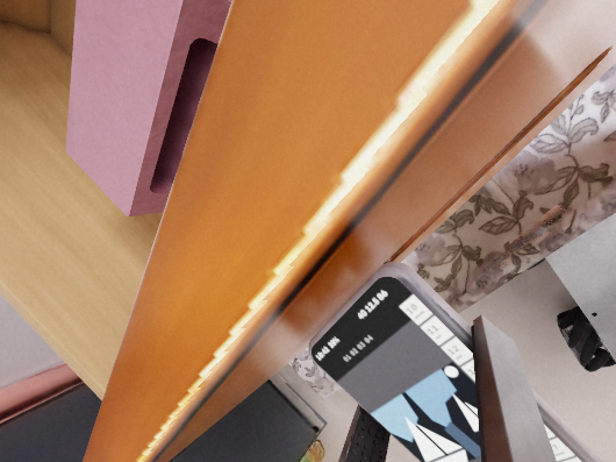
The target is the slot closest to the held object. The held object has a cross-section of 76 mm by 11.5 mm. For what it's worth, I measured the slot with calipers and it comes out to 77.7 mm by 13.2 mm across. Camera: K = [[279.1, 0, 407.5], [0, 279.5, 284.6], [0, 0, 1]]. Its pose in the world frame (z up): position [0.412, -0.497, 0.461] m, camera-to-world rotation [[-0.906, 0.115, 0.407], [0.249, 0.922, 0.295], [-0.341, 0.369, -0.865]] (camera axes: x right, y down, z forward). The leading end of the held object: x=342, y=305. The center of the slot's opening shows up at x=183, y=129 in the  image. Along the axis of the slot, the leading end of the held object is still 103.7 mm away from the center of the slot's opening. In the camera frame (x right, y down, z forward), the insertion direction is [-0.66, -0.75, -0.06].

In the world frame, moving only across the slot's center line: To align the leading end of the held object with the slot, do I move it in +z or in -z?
+z
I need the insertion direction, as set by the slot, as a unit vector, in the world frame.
[0.49, -0.87, 0.00]
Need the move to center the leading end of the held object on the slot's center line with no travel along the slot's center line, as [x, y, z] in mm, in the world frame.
[-1.7, -0.9, 1.5]
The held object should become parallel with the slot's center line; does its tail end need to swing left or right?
Left
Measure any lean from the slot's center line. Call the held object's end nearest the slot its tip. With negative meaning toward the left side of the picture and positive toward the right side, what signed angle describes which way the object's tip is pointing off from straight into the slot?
-3.6°
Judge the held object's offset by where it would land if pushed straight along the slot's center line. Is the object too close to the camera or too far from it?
Too far
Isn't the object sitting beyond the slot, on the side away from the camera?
Yes
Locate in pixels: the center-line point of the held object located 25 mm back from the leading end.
x=380, y=342
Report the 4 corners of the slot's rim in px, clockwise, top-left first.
x=193, y=34, x=227, y=48, x=176, y=191, x=147, y=193
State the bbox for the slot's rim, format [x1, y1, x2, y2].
[147, 34, 227, 193]
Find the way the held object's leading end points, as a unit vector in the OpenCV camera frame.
[-0.71, -0.70, -0.07]
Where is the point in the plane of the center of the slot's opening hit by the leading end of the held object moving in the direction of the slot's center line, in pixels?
x=185, y=133
